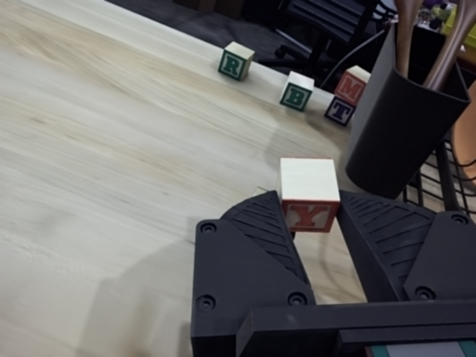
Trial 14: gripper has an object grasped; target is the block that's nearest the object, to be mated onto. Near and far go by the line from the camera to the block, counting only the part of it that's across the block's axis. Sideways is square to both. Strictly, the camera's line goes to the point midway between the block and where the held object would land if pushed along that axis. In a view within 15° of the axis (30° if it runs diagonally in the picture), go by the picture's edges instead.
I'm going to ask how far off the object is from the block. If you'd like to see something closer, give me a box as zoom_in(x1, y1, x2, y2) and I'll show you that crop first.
zoom_in(210, 140, 380, 310)
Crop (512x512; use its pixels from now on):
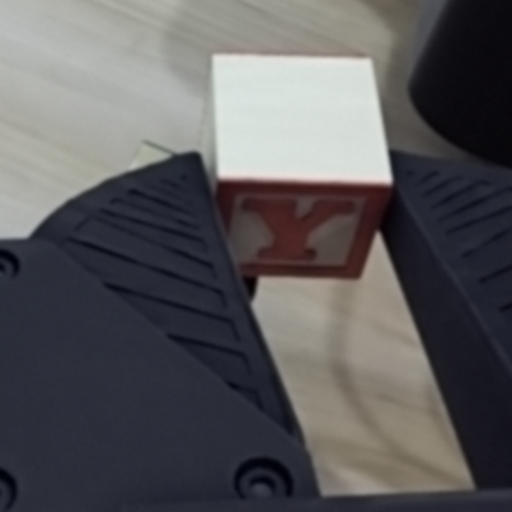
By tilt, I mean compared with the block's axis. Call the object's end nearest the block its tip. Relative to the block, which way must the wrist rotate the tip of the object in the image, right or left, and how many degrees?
Left, 12 degrees
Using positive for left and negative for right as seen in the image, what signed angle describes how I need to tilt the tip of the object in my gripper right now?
12°
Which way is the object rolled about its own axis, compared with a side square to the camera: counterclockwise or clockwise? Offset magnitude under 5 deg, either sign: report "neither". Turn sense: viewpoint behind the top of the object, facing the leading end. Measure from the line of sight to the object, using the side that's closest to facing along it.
counterclockwise
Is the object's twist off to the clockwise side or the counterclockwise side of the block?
counterclockwise
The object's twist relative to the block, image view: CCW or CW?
CCW
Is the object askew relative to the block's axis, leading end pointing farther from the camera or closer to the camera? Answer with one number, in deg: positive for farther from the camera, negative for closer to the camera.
14
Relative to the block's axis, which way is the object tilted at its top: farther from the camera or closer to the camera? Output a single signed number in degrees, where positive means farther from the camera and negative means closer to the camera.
-14
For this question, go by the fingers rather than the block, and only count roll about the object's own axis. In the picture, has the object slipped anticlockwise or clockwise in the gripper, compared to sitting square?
clockwise
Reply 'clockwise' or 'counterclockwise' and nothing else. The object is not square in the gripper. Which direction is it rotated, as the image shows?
clockwise
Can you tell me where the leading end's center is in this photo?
(276, 211)
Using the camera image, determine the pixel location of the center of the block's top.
(196, 214)
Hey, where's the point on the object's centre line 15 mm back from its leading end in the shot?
(286, 164)
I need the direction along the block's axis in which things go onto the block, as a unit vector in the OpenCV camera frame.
[-0.29, 0.70, 0.65]
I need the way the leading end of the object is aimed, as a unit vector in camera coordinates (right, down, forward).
[0.00, 0.65, 0.76]
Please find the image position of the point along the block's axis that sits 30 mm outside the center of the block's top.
(256, 106)
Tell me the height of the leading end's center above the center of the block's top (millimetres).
7.1
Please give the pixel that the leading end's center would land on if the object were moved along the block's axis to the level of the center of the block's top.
(261, 235)
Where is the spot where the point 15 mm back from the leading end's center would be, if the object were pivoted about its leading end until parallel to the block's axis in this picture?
(308, 159)
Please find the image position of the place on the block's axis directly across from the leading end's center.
(209, 190)
